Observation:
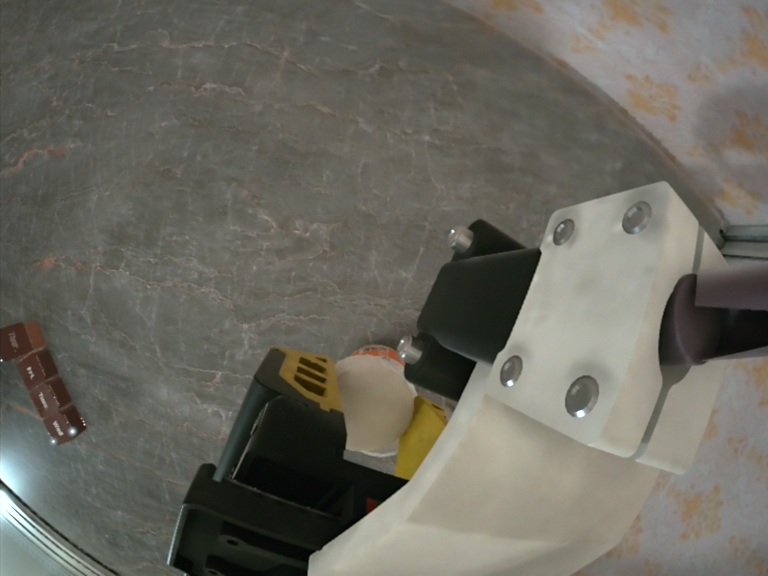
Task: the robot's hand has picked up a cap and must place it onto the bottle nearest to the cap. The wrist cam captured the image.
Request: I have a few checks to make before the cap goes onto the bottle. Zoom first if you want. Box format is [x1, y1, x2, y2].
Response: [270, 210, 550, 490]
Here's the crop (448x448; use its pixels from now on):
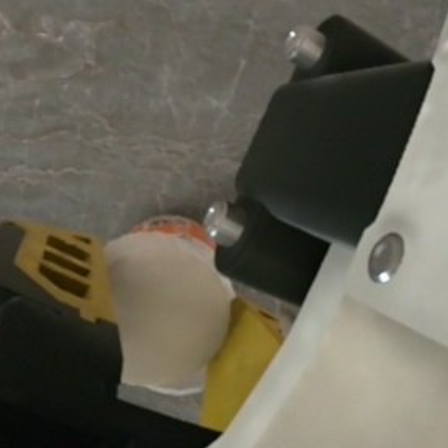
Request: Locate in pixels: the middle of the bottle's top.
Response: [180, 349]
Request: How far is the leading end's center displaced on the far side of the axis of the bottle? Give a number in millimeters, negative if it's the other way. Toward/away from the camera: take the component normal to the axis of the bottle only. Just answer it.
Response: -21.7
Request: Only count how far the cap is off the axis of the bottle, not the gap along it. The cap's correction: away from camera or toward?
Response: Away from the camera.
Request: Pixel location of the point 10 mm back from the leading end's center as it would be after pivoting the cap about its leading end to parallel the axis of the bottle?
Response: [147, 314]
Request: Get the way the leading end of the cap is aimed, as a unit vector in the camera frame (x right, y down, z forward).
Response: [-0.21, -0.12, 0.97]
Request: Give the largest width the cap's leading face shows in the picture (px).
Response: 145
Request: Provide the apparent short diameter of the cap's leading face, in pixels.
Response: 130
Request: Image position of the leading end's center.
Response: [147, 300]
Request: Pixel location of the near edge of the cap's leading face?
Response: [141, 231]
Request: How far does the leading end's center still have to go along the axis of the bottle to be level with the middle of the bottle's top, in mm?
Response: 8.6 mm
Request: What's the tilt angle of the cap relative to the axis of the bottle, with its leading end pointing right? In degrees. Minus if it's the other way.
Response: -8
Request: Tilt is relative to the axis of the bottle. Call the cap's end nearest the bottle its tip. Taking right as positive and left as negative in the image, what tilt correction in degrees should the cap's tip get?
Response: 8°
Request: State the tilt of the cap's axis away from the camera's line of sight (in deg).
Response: 25
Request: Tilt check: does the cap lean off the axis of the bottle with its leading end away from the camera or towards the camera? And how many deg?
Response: 1 degree towards
